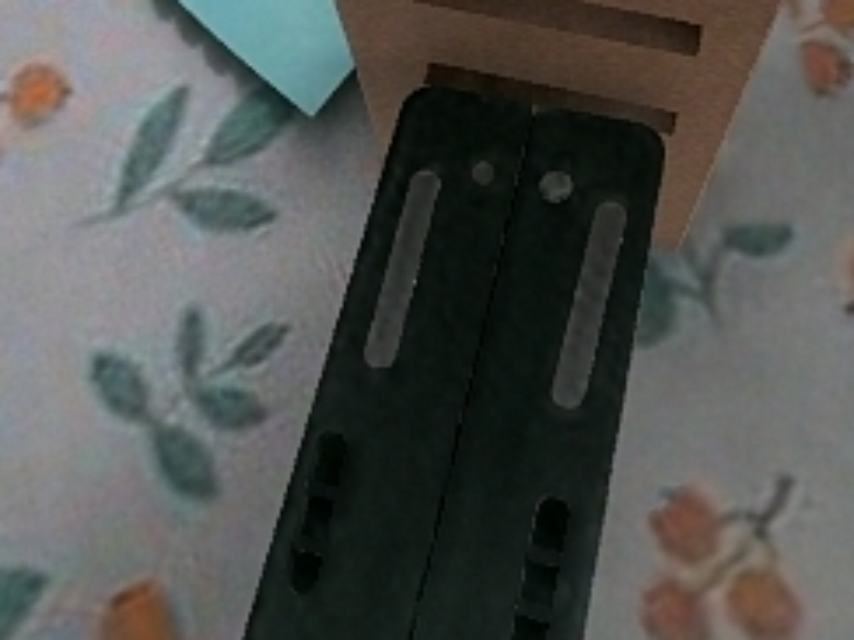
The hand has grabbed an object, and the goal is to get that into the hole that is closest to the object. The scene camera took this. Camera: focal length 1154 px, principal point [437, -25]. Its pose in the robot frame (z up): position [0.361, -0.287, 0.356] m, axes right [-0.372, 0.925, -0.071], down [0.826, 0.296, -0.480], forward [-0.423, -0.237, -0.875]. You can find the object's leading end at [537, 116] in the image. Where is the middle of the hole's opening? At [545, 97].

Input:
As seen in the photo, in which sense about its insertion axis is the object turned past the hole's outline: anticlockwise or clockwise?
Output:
anticlockwise
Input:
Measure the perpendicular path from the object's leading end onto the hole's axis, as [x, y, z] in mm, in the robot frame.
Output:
[-0.1, 0.8, -2.5]
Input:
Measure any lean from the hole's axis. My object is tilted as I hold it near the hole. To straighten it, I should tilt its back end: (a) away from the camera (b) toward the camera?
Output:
a
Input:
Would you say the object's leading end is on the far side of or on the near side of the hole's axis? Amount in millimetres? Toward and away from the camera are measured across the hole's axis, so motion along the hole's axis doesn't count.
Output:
2.4 mm to the near side
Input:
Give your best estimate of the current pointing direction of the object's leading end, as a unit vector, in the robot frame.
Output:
[-0.99, -0.13, -0.04]
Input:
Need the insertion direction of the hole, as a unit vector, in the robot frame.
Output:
[-0.99, -0.13, 0.00]
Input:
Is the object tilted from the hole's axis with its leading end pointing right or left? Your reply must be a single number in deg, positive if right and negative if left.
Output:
0
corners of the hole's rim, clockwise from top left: [418, 58], [679, 112], [672, 135], [423, 83]
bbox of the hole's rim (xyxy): [418, 58, 679, 135]
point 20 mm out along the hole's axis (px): [527, 176]
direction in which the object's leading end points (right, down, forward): [0.25, -0.84, 0.48]
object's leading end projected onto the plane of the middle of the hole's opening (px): [542, 92]
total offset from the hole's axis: 2.6 mm
